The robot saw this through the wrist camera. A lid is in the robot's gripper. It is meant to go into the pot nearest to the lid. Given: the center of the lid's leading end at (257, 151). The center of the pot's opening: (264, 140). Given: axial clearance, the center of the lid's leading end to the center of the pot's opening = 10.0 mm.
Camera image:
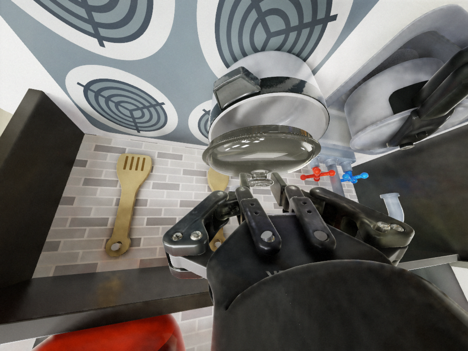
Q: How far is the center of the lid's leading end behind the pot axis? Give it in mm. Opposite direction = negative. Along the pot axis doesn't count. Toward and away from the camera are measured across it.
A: 5
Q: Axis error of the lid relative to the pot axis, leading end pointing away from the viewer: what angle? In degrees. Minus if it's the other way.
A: -7
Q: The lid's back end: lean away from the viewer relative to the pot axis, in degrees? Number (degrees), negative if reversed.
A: 7
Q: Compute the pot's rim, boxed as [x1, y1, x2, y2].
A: [211, 95, 325, 162]
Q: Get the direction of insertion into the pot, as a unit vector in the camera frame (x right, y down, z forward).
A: [-0.03, -0.94, 0.34]
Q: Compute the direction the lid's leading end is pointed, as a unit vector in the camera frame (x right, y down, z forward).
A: [-0.02, -0.98, 0.21]
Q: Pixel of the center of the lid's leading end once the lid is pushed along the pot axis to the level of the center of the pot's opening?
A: (256, 143)
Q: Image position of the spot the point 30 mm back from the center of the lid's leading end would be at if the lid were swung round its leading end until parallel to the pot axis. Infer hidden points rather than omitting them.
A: (259, 176)
